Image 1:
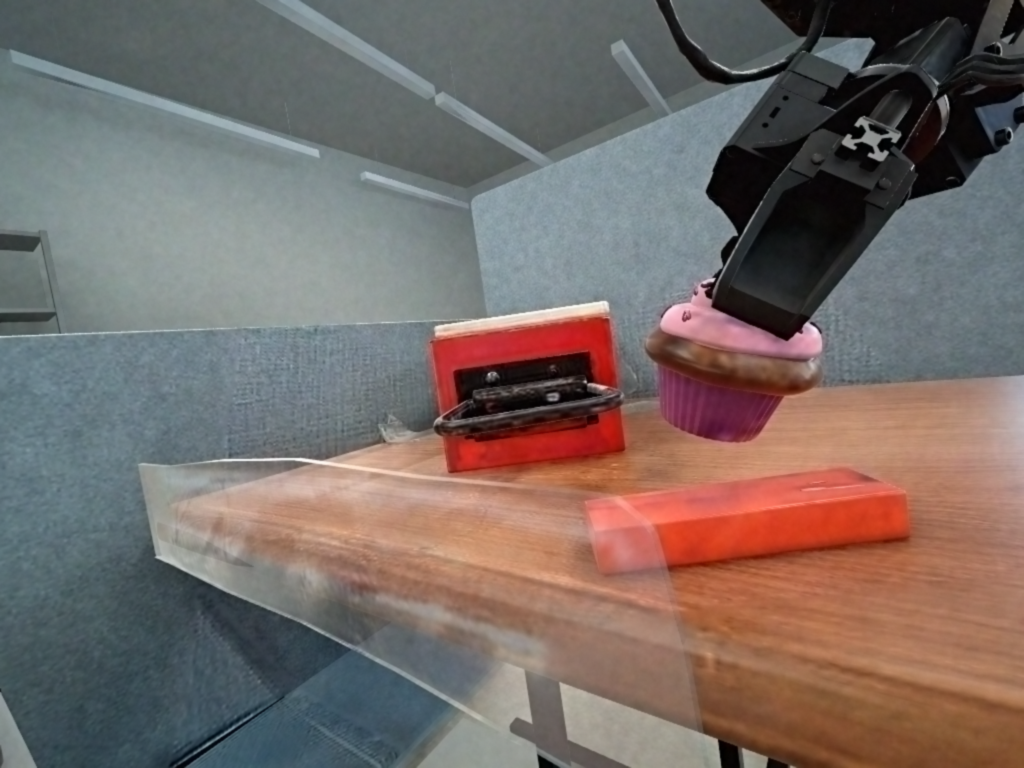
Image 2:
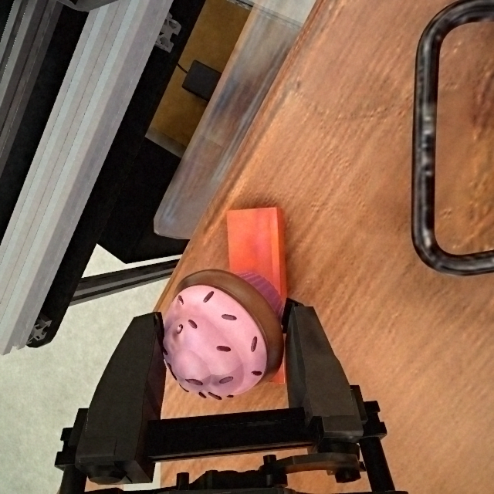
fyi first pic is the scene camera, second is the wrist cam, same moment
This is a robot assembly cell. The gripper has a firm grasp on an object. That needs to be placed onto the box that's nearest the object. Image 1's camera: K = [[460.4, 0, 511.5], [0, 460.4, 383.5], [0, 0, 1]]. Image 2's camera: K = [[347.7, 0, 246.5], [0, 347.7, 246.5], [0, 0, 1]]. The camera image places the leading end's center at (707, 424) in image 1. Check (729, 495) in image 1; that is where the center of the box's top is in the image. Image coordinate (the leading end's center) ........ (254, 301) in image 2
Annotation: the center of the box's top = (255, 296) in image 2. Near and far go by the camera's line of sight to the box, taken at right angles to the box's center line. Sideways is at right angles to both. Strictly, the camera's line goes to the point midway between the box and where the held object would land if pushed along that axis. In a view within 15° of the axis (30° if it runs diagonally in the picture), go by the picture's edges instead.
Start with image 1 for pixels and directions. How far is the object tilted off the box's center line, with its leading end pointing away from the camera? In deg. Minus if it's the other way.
+8

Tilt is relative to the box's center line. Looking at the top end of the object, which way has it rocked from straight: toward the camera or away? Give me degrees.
Toward the camera, 8°

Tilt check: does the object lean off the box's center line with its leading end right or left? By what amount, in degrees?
19 deg left

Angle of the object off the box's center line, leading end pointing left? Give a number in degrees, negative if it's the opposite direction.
+19

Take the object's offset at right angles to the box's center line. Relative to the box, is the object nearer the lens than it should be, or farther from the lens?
Farther

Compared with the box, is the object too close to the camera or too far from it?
Too far
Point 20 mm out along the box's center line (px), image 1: (721, 435)
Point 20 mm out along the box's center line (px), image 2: (243, 304)
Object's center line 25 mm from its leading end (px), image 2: (224, 329)
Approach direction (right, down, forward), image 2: [0.30, -0.06, 0.95]
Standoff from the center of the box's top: 22.8 mm
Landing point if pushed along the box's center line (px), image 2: (266, 292)
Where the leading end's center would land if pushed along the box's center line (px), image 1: (714, 490)

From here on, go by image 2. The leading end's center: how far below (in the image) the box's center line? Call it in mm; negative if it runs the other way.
-2.5

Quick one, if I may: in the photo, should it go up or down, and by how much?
Down, 2.5 mm
